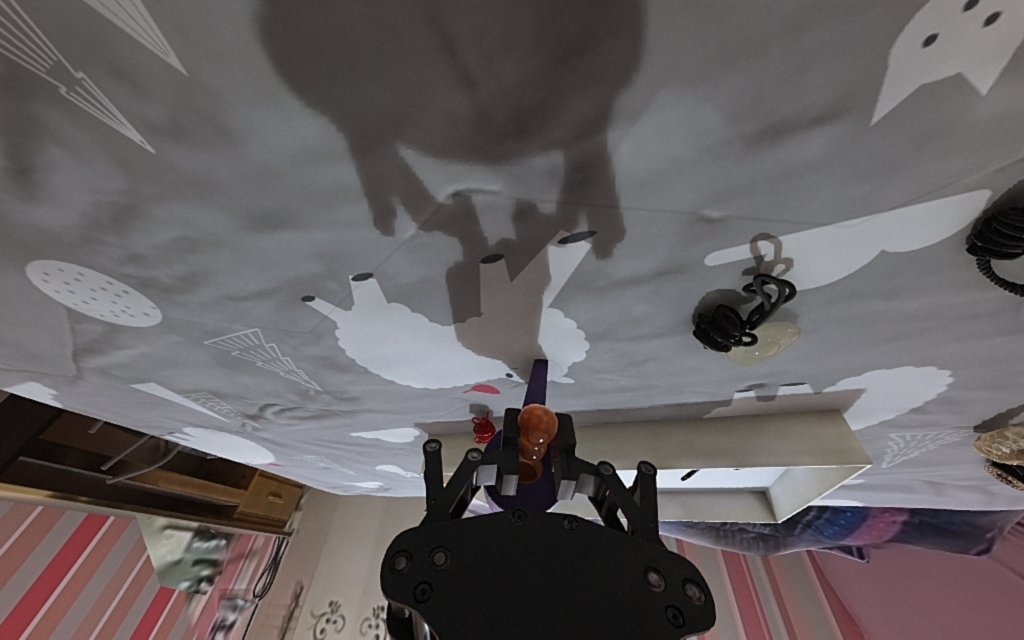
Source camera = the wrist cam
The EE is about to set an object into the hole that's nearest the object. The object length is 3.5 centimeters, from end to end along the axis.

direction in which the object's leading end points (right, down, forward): [-0.14, 0.82, 0.55]
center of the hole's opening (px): [524, 465]
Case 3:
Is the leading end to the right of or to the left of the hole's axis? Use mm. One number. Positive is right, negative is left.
0
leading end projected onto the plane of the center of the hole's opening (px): [526, 460]
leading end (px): [526, 459]
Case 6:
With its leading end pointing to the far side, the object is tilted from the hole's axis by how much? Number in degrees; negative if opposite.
-18
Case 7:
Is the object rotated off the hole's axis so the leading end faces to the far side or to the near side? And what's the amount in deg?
near side, 18°
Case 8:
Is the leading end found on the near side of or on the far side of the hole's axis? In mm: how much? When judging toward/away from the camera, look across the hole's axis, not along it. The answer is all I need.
far side, 3 mm
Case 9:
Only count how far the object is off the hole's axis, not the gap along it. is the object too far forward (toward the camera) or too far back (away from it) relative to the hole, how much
too far back, 3 mm
